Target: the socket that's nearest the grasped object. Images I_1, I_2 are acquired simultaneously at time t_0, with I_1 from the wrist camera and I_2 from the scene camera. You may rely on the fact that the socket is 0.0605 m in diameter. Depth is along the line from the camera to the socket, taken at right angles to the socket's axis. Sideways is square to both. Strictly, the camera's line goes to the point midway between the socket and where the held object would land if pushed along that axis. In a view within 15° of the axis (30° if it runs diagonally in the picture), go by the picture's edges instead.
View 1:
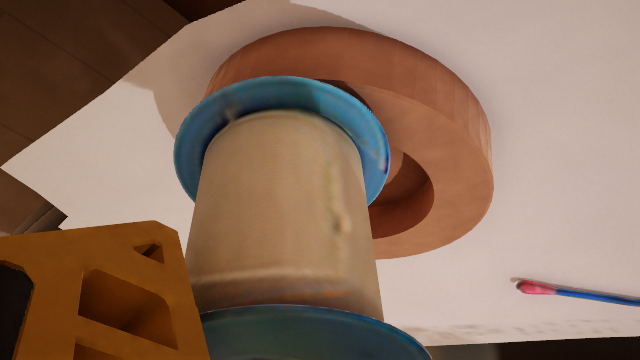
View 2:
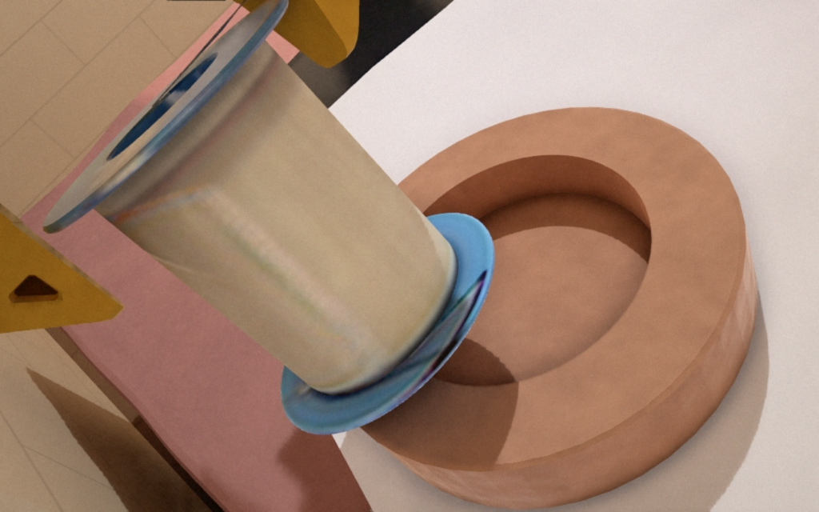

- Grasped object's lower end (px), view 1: (283, 166)
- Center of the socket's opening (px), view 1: (333, 192)
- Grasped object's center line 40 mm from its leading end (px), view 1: (280, 303)
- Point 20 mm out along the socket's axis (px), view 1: (324, 250)
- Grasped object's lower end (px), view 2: (383, 316)
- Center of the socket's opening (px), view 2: (505, 258)
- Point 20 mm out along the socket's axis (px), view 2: (467, 198)
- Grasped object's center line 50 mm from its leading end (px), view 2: (197, 139)
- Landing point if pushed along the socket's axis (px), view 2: (406, 341)
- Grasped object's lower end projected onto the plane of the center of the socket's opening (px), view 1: (290, 136)

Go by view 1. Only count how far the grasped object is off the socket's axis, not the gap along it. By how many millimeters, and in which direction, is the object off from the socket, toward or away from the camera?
23.0 mm toward the camera

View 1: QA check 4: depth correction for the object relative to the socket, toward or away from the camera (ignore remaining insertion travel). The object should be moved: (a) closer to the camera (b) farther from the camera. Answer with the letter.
b

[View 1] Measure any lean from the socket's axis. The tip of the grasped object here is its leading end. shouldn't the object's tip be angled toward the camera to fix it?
yes

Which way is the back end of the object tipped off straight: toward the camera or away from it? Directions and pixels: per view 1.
The back end is tipped toward the camera.

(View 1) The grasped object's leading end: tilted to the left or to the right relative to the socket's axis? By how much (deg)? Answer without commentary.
Left, 10°

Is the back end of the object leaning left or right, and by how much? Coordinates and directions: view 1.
Right, 10°

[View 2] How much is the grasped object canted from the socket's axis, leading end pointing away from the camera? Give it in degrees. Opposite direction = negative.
-14

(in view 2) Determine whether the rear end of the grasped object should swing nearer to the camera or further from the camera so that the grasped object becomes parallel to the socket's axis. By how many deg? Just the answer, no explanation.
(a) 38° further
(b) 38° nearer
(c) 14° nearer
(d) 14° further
c

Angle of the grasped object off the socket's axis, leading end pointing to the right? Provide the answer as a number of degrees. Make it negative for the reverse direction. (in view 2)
6
